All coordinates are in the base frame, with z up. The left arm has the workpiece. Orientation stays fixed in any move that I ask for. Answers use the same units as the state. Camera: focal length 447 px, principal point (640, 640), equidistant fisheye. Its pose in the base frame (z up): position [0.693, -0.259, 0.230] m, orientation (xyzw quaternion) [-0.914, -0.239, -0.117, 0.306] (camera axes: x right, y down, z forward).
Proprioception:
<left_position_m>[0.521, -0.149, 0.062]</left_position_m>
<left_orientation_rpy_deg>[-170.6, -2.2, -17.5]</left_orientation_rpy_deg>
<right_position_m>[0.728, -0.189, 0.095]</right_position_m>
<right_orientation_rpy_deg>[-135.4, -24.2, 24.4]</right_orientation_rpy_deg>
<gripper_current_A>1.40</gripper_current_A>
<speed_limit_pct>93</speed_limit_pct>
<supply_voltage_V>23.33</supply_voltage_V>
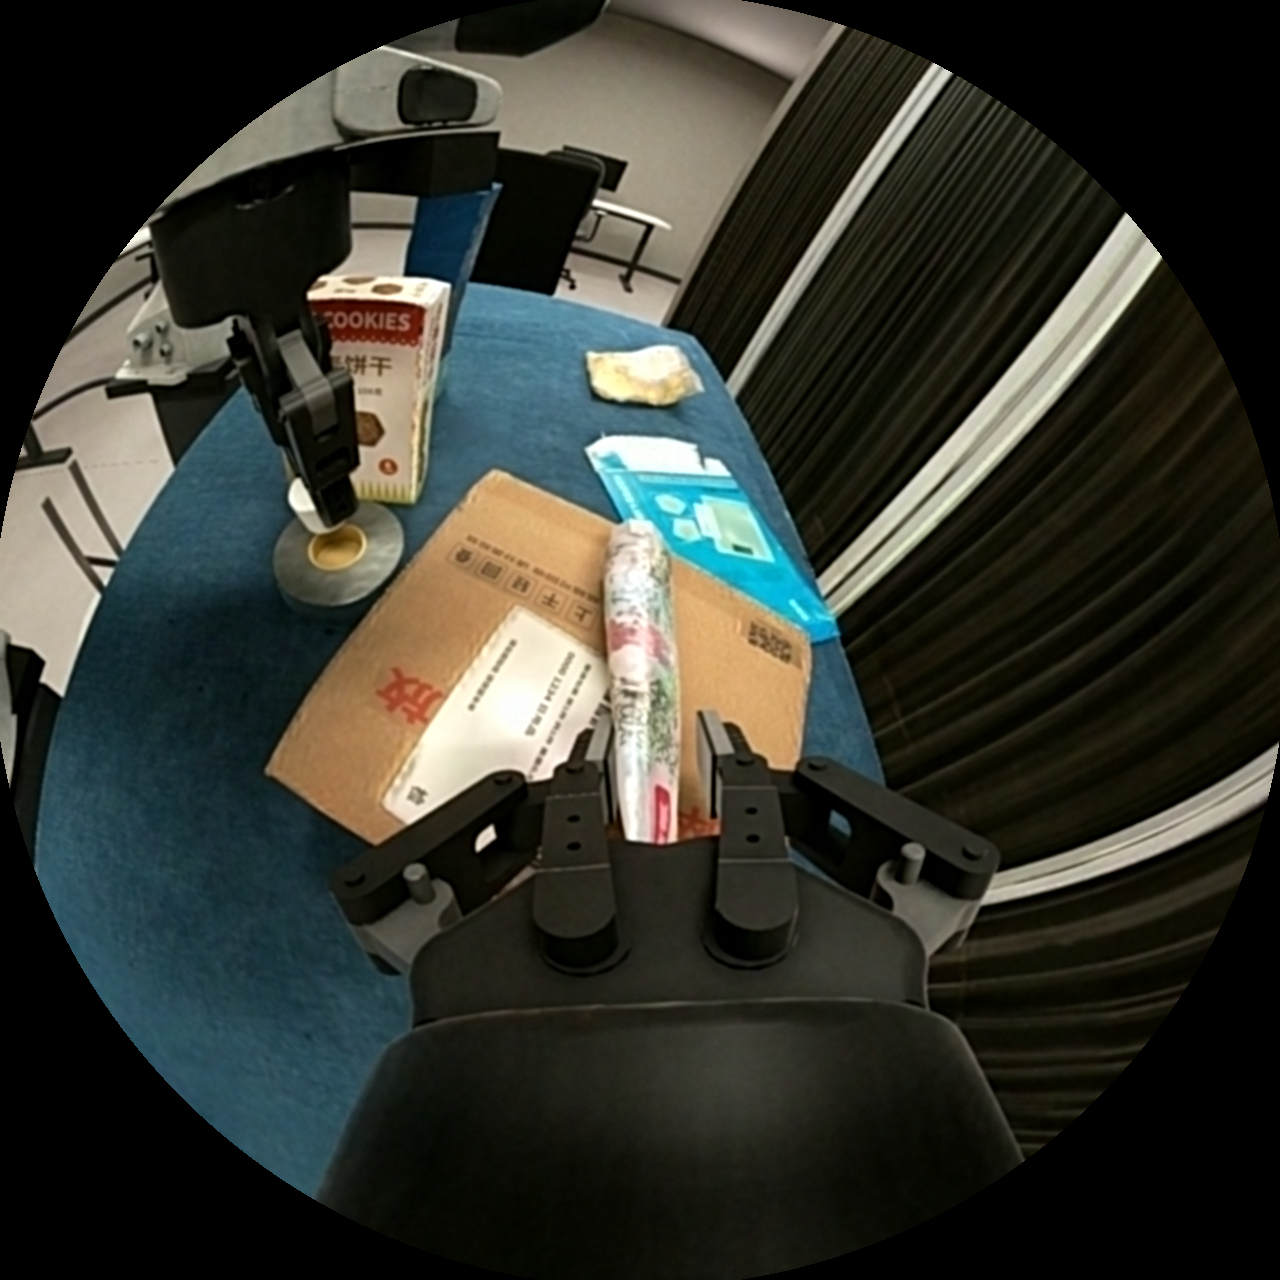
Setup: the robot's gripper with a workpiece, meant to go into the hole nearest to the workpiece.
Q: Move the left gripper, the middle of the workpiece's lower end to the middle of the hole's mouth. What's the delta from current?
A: [0.002, -0.001, -0.027]

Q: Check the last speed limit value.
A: 93%

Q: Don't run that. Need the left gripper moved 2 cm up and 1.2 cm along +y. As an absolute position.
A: [0.521, -0.137, 0.082]
